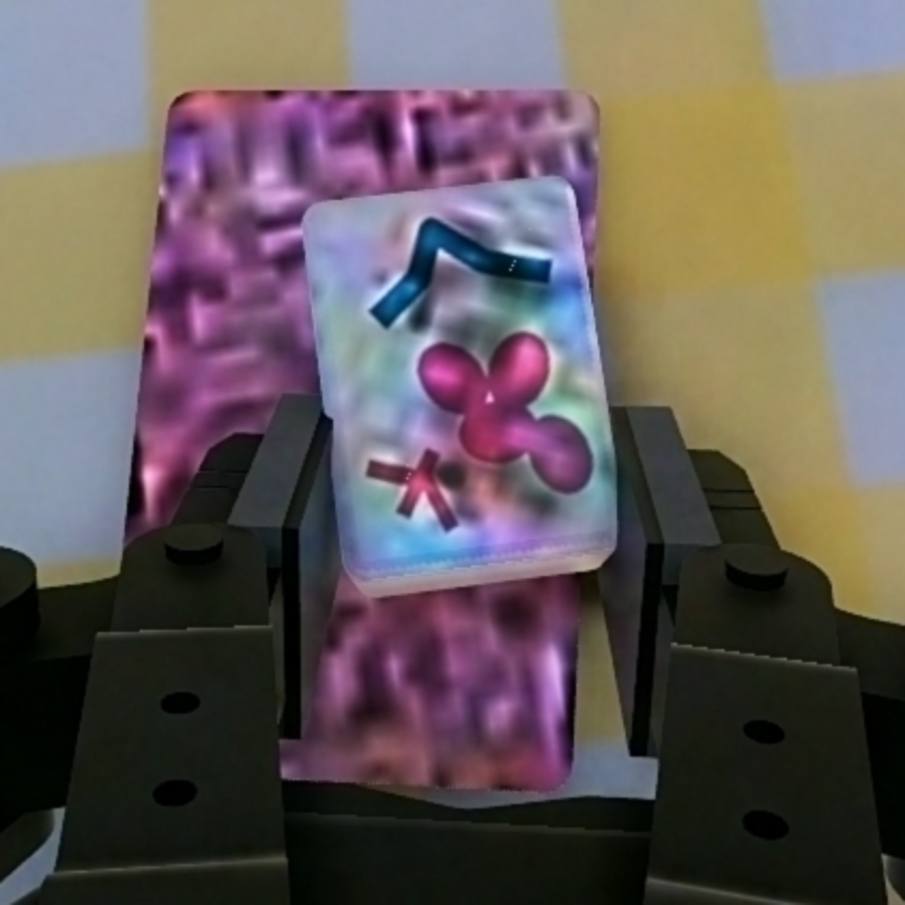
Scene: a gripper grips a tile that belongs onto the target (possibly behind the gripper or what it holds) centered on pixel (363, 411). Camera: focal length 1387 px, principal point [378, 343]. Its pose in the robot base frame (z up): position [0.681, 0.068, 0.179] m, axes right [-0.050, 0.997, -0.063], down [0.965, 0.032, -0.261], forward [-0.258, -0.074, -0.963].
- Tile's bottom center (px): [458, 410]
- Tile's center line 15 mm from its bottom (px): [458, 380]
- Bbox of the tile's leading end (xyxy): [317, 231, 610, 600]
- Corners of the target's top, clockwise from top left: [169, 79], [600, 89], [589, 800], [97, 769]
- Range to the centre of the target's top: 17.3 cm
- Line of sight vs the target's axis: 13°
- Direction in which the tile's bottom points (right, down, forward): [0.06, 0.27, 0.96]
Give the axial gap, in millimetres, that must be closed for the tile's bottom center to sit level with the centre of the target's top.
Unclear from nearly end-on: about 0 to 8 mm. A look from the side would settle it.
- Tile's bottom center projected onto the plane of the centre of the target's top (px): [458, 416]
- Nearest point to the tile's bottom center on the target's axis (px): [361, 405]
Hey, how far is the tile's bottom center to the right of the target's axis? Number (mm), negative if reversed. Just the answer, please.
11.8
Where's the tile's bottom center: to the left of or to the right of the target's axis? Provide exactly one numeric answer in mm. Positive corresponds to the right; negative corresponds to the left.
11.8
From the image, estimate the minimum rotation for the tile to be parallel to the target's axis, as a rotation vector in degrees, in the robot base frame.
[0, 0, 0]
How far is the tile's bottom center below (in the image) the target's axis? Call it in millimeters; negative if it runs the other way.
0.7
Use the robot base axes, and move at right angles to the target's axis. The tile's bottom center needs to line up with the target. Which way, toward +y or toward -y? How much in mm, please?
11.9 mm -y
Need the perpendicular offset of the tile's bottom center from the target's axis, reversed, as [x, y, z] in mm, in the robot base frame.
[-0.1, -11.9, 0.0]
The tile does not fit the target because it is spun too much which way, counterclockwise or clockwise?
counterclockwise
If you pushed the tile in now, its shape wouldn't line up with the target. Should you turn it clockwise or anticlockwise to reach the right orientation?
Turn it clockwise.
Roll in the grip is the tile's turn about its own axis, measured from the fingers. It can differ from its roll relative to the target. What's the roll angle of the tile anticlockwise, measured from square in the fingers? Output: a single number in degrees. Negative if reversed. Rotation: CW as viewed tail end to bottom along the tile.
9
